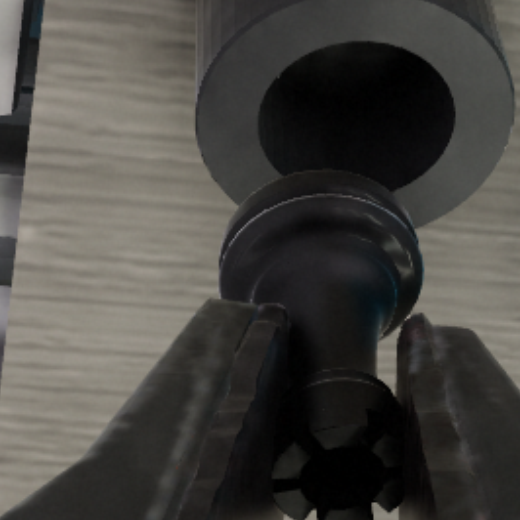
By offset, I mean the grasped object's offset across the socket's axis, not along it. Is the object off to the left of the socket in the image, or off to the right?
It's off to the left.
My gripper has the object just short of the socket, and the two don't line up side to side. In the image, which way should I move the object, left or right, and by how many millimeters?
Right, 4.7 mm
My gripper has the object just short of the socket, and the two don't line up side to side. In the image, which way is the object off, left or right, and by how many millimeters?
Left, 4.7 mm
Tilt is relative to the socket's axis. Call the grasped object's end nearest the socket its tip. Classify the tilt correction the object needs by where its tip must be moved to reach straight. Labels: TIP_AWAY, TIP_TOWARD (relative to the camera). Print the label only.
TIP_TOWARD
